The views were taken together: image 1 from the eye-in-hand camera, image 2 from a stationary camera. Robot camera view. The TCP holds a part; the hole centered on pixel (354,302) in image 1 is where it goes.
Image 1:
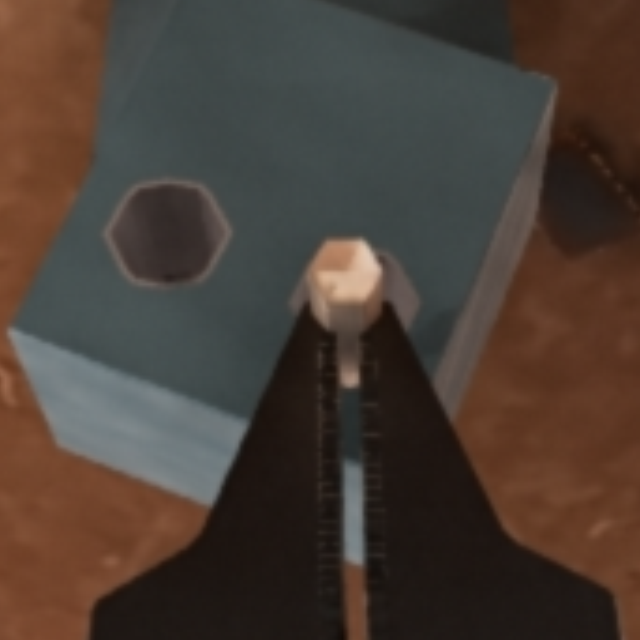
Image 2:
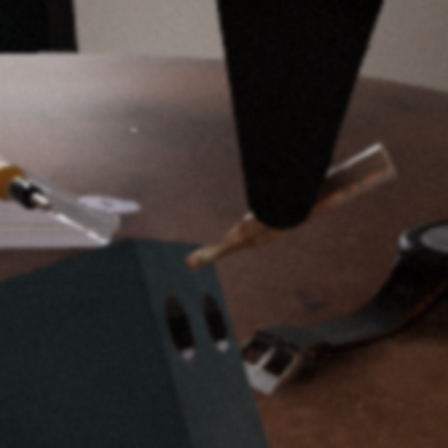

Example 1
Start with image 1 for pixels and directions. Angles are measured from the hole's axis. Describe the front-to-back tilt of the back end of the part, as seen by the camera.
Leaning toward the camera

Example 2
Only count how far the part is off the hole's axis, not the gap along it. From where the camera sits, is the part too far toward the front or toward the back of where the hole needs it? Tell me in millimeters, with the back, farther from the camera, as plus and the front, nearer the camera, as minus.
-8 mm
